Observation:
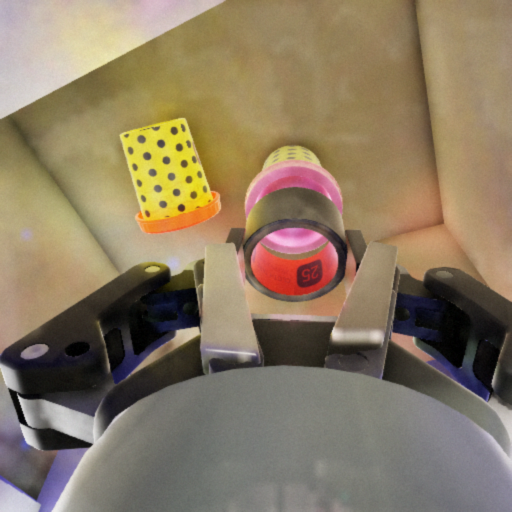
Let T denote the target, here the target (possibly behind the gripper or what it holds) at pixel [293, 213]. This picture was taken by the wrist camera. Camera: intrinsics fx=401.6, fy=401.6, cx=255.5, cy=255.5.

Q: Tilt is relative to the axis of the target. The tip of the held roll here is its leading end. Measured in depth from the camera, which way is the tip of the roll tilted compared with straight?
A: Toward the camera
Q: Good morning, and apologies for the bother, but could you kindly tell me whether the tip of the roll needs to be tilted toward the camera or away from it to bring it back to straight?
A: Away
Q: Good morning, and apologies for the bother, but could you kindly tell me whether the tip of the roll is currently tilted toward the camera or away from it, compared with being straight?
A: Toward
